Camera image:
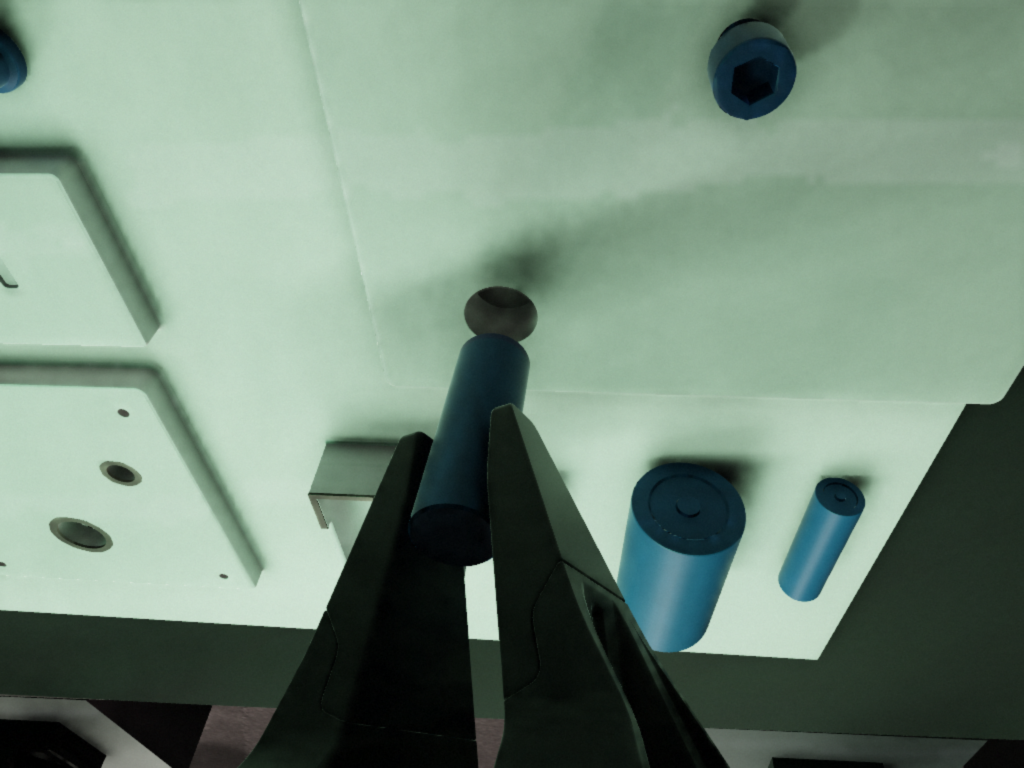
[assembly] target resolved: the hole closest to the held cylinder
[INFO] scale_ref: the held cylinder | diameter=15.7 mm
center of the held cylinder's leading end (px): [494, 361]
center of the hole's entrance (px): [500, 316]
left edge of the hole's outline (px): [464, 310]
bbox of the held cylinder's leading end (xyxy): [459, 331, 530, 389]
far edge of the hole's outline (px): [496, 343]
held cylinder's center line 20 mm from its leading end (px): [480, 422]
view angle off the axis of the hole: 39°
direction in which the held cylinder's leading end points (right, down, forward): [0.12, -0.62, 0.78]
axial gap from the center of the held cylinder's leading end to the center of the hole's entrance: 13.4 mm
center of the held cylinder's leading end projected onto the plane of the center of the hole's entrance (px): [500, 322]
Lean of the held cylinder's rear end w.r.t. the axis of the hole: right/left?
left
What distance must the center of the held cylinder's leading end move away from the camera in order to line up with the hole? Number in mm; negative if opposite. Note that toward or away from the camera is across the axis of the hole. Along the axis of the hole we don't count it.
-1.8
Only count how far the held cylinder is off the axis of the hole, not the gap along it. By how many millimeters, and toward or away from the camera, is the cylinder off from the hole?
1.8 mm away from the camera.
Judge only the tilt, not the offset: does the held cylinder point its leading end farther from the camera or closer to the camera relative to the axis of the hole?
farther
